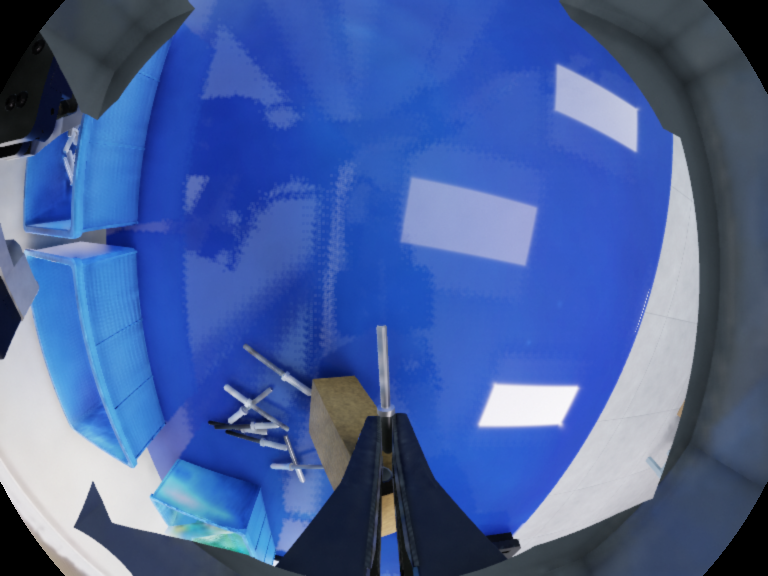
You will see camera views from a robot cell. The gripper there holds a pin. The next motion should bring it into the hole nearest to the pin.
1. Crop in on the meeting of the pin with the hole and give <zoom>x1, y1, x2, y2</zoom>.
<zoom>340, 380, 480, 520</zoom>
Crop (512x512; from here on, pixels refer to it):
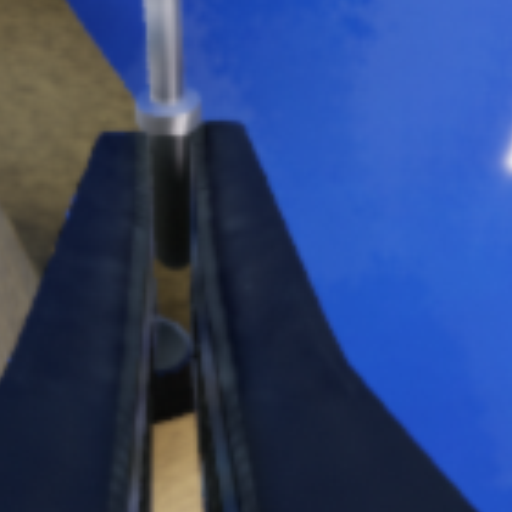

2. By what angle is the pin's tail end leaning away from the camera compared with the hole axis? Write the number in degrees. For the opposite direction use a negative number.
5

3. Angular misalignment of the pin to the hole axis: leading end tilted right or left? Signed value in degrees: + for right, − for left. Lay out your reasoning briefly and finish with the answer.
Leading end at (176, 262)
20 mm back along its center line: (167, 94)
If it were straight, that would be at (219, 113)
The difference has a component of 55.4 px left
At about 11.13 px/mm, that's 55.4 / 11.13 = 5.0 mm
Its tail end leans asin(5.0 / 20) = 14° that way, so its leading end points right
Answer: 14

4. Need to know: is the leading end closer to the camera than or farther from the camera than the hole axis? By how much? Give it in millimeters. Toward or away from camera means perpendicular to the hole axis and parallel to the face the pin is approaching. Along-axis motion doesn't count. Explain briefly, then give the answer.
Leading end at (176, 262), hole at (153, 344)
Gap along the axis ≈ 10.1 mm
Pushed straight in, it lands at (158, 324)
Its miss has a component of 20.0 px farther from the camera
Scale that way ≈ 6.97 px/mm
Offset = 20.0 / 6.97 = 2.9 mm
Answer: 2.9 mm farther

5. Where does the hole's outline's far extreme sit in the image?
(160, 320)

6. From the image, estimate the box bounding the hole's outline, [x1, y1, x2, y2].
[119, 319, 186, 369]

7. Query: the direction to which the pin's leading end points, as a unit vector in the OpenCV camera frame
[0.05, 0.99, 0.12]

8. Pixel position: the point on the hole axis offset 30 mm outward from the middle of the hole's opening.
(214, 133)

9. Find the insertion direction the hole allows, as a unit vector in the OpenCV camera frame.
[-0.18, 0.95, 0.25]
